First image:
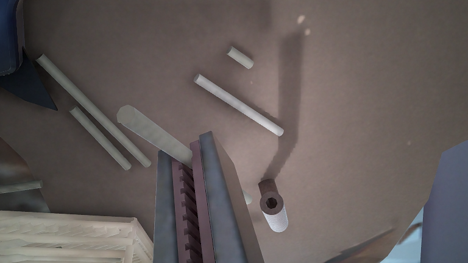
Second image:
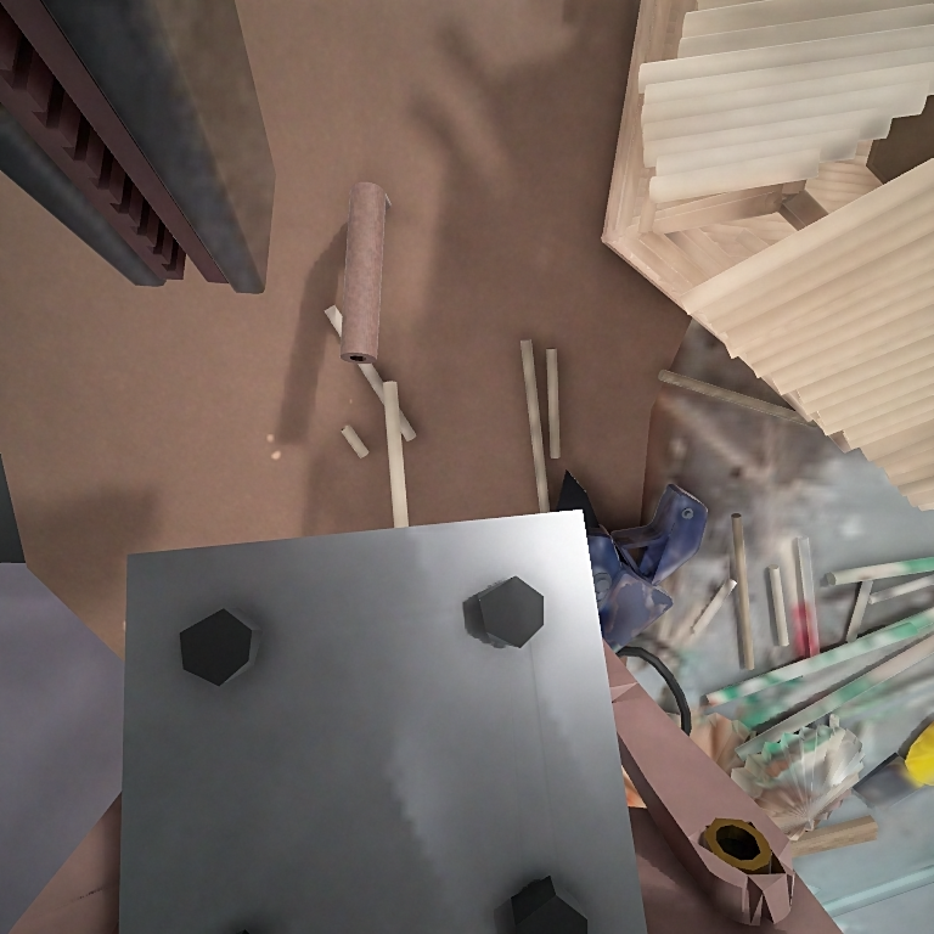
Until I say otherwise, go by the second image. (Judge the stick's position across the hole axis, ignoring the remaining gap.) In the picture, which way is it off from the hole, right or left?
right
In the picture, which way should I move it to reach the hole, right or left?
left
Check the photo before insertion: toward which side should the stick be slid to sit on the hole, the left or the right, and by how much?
The left, 10 mm
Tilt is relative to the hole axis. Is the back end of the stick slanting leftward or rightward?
It slants rightward.
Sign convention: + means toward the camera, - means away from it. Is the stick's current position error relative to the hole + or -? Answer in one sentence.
The error is -.
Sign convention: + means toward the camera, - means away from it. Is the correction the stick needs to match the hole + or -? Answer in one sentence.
The correction is +.
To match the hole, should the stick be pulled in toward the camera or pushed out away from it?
Pulled in
